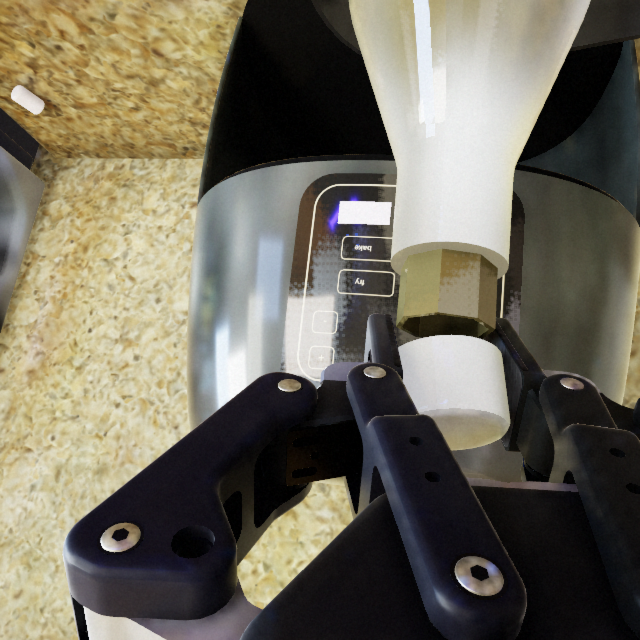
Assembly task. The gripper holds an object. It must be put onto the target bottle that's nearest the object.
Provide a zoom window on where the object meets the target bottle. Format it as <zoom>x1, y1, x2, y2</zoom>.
<zoom>350, 240, 570, 460</zoom>
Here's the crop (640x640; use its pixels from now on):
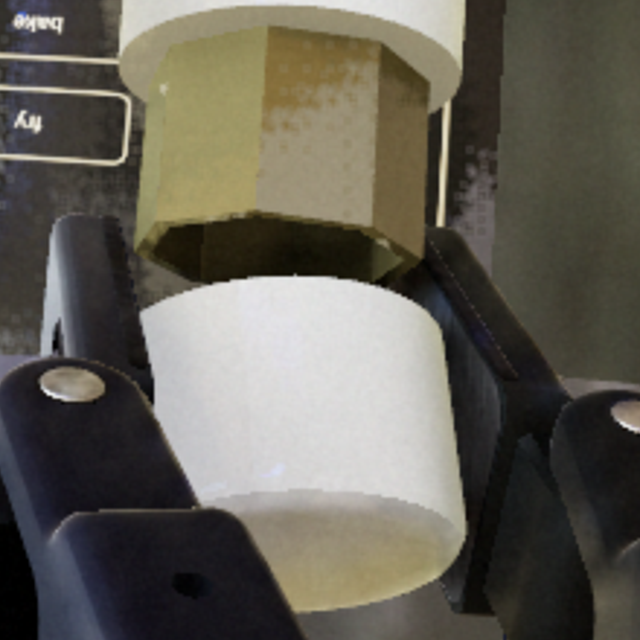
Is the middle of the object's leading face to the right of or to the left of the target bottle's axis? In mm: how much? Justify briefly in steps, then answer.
Leading end at [270, 358], target bottle at [274, 255]
Gap along the axis ≈ 7.1 mm
Pushed straight on, it lands at [275, 285]
Its miss has a component of 2.8 px to the right
Scale that way ≈ 11.16 px/mm
Offset = 2.8 / 11.16 = 0.3 mm
Answer: right, 0.3 mm
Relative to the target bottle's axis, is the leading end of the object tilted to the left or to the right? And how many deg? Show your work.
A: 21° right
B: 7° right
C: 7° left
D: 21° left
Leading end at [270, 358]
10 mm back along its center line: [279, 457]
If it were straight, that would be at [263, 464]
The difference has a component of 15.1 px to the right
At about 11.3 px/mm, that's 15.1 / 11.3 = 1.3 mm
Its rear end leans asin(1.3 / 10) = 7° that way, so its leading end points to the left
Answer: C
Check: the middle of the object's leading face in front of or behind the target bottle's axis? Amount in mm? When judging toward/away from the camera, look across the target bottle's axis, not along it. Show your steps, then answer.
Leading end at [270, 358], target bottle at [274, 255]
Gap along the axis ≈ 7.1 mm
Pushed straight on, it lands at [275, 285]
Its miss has a component of 29.2 px away from the viewer
Scale that way ≈ 3.09 px/mm
Offset = 29.2 / 3.09 = 9.4 mm
Answer: behind, 9.4 mm
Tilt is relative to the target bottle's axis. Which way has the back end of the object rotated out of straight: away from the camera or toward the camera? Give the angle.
Toward the camera, 13°
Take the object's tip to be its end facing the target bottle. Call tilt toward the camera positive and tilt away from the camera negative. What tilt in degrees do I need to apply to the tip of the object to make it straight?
+13°
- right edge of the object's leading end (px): [441, 351]
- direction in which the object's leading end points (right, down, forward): [0.04, -0.85, 0.52]
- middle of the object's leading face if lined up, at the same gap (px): [269, 332]
